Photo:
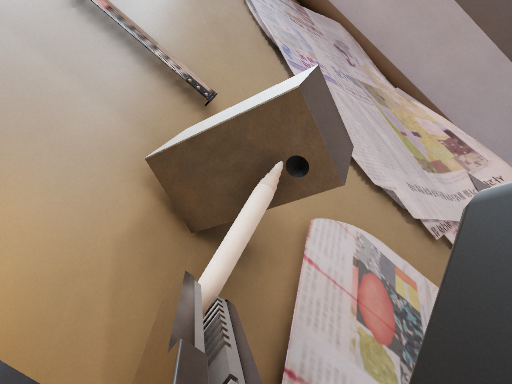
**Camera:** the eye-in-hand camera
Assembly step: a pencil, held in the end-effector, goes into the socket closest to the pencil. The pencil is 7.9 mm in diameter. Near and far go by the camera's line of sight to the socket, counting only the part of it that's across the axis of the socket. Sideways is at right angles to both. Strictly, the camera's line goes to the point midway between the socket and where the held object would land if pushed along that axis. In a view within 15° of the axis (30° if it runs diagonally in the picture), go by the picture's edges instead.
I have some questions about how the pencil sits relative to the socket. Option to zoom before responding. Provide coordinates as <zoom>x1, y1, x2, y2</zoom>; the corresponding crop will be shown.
<zoom>230, 110, 340, 220</zoom>
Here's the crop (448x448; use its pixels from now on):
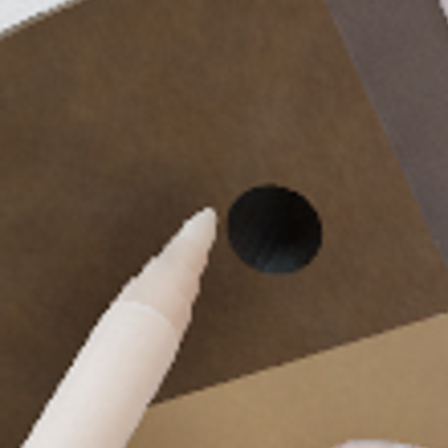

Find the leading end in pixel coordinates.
(211, 212)

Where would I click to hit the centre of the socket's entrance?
(273, 230)

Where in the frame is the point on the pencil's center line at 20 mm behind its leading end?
(129, 352)

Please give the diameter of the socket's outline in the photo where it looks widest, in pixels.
98

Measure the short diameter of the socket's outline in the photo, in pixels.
88

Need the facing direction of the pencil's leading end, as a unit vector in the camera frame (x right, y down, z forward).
[0.43, -0.71, 0.56]

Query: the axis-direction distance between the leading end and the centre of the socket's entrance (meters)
0.0025

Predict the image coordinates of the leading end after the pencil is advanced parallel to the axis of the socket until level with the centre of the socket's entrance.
(216, 203)

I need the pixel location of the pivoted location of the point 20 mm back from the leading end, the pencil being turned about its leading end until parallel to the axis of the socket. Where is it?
(158, 298)

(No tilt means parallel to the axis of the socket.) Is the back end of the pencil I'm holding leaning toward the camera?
No.

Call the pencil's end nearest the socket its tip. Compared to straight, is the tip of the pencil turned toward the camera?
Yes
